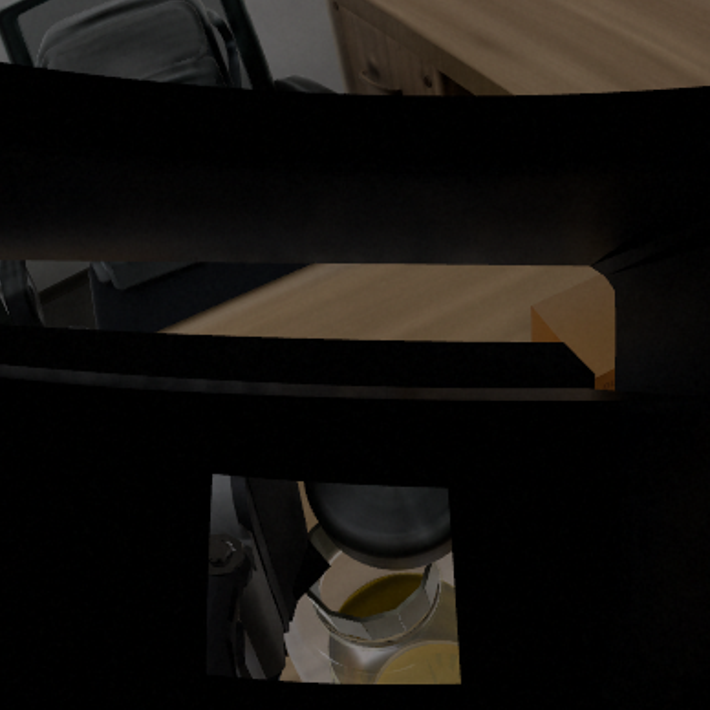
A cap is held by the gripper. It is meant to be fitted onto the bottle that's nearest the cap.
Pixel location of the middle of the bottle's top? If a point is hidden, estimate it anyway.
[364, 558]

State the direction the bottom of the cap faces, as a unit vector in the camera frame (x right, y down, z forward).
[0.05, 0.57, 0.82]

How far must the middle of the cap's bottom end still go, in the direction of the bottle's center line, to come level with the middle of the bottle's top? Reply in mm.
17 mm

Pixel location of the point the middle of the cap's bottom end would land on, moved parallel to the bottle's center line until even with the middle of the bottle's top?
[406, 519]

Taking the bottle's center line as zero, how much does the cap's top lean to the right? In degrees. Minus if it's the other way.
0

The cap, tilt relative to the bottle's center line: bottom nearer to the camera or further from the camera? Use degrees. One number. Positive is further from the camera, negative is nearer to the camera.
13

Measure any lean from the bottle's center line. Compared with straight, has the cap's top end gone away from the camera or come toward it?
Toward

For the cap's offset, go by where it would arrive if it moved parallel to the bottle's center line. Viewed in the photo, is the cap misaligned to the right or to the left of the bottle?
Right

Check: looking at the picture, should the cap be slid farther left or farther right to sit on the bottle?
Farther left

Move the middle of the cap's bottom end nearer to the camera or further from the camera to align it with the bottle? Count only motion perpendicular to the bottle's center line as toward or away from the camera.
nearer

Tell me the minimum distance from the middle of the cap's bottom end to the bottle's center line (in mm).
16 mm
